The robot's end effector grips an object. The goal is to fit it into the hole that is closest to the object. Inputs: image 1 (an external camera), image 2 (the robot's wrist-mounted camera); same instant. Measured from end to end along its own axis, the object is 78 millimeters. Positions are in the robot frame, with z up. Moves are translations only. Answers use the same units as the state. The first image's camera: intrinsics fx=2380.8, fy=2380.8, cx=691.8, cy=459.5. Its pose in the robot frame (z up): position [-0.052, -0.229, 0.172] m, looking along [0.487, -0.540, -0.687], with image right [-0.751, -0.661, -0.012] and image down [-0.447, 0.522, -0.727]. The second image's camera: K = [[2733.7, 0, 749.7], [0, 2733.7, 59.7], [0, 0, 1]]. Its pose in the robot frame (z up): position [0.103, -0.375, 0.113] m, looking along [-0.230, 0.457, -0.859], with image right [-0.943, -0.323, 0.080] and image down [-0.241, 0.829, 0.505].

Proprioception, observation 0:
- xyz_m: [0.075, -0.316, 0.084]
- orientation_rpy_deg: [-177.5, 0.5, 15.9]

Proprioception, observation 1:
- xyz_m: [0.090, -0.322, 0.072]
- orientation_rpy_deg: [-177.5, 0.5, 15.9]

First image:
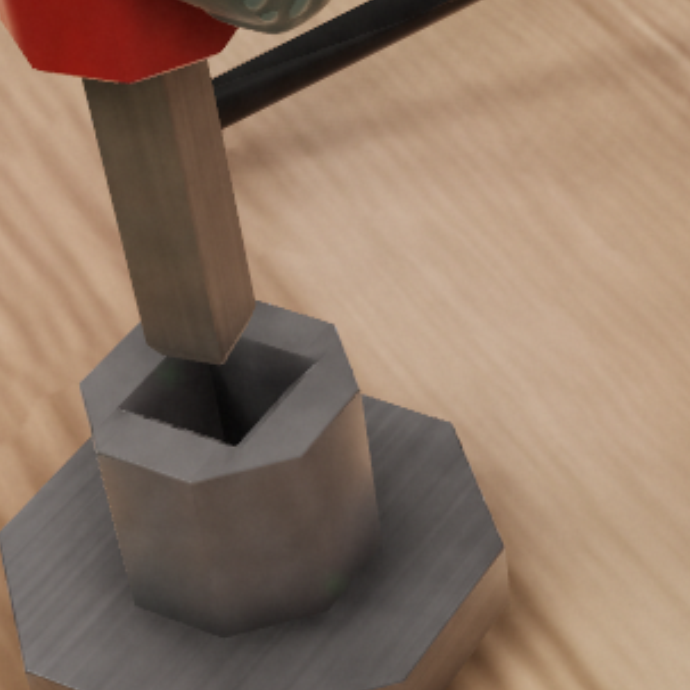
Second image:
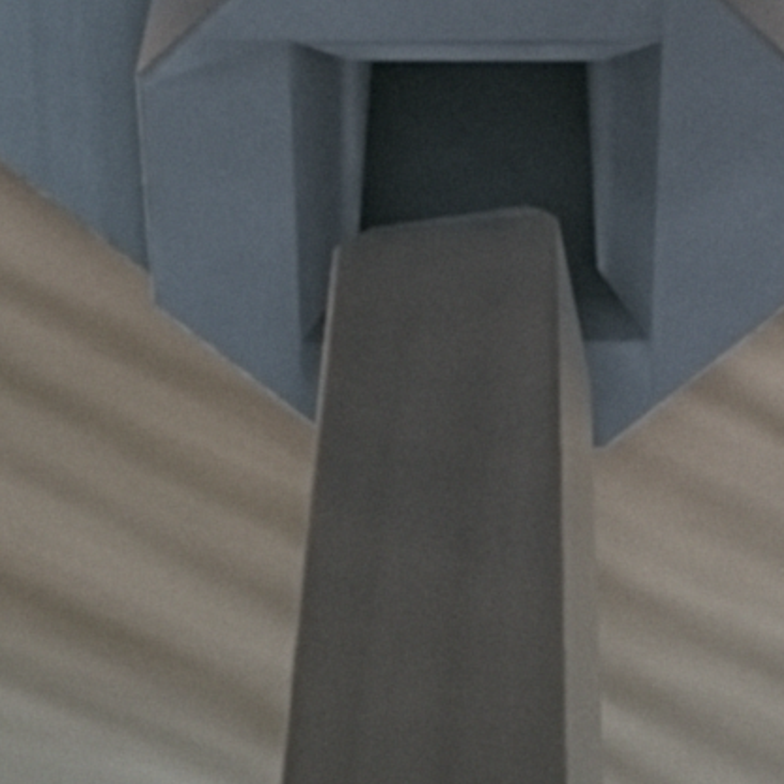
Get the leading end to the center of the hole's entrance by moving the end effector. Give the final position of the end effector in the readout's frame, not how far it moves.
[0.090, -0.322, 0.067]
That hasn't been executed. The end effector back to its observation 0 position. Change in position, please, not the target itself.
[-0.015, 0.006, 0.012]
